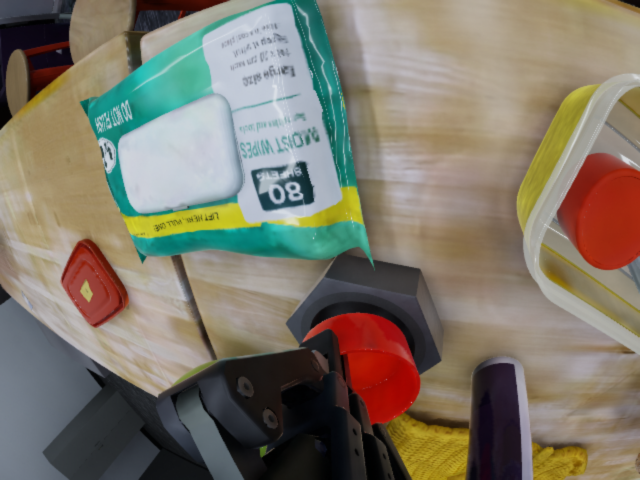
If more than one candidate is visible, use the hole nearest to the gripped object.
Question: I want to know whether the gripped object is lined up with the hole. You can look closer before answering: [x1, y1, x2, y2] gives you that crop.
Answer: [260, 270, 450, 460]
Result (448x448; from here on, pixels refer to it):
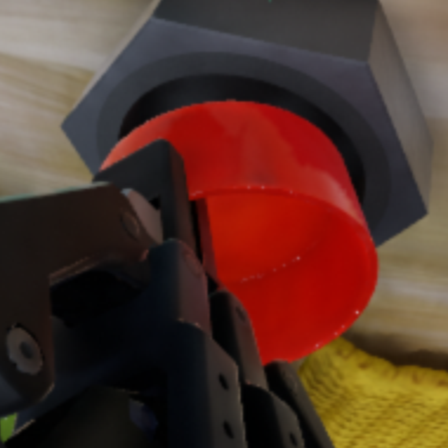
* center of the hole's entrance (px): [237, 175]
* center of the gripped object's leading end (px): [220, 199]
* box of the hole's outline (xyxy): [118, 73, 365, 255]
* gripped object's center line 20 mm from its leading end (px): [226, 251]
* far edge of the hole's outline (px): [210, 246]
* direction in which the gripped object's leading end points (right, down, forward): [0.02, -0.38, 0.93]
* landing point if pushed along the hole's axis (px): [237, 154]

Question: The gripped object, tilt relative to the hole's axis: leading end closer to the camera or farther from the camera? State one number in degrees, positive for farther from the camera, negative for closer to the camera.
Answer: 9

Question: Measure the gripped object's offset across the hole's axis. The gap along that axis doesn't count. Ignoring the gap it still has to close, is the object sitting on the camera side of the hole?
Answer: Yes

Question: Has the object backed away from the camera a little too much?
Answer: No

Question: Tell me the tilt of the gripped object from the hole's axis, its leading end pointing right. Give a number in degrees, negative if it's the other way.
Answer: -18

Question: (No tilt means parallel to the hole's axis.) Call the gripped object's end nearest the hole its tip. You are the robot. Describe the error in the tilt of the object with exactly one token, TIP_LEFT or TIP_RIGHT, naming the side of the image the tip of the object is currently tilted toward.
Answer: TIP_LEFT
